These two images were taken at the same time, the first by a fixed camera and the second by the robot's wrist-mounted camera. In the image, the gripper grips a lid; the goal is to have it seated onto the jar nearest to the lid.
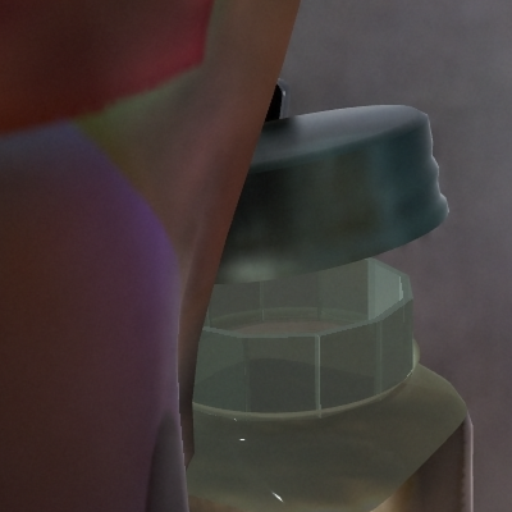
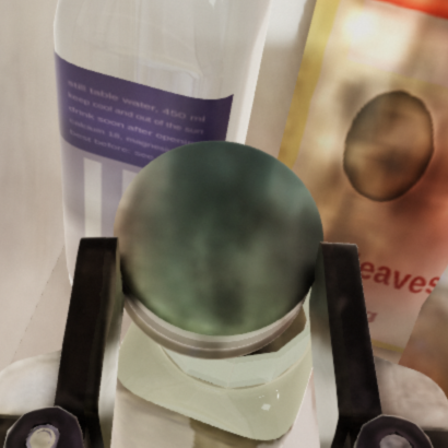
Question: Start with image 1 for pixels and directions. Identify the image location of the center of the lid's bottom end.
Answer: (307, 236)

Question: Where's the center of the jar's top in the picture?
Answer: (286, 289)

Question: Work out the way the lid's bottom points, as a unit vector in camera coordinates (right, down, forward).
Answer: [0.17, 0.96, 0.22]

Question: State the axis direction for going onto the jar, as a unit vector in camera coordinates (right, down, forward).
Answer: [-0.02, 0.97, 0.26]

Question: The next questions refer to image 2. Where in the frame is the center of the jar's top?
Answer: (237, 284)

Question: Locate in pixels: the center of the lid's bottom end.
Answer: (212, 260)

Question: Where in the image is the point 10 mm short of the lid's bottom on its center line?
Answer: (215, 242)

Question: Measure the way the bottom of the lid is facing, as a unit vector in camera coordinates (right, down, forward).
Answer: [-0.06, 0.47, 0.88]

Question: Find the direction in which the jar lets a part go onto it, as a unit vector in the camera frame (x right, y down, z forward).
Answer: [-0.08, 0.63, 0.77]

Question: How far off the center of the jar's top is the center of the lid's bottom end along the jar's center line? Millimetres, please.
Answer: 6.4 mm

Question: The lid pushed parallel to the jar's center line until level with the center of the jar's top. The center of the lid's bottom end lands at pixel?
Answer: (209, 275)

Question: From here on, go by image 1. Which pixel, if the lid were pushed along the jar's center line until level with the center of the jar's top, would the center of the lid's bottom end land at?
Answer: (308, 275)

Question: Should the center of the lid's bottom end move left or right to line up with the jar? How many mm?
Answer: Left, 3.4 mm

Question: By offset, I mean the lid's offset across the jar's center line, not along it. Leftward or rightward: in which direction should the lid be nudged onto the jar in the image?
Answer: Leftward

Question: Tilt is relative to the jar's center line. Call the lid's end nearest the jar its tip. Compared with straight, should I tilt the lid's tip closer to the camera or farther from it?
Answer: Farther from the camera.

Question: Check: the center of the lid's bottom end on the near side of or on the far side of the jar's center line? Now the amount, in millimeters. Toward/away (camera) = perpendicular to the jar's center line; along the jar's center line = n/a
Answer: Far side, 5.8 mm

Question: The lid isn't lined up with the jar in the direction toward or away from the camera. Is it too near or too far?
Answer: Too far
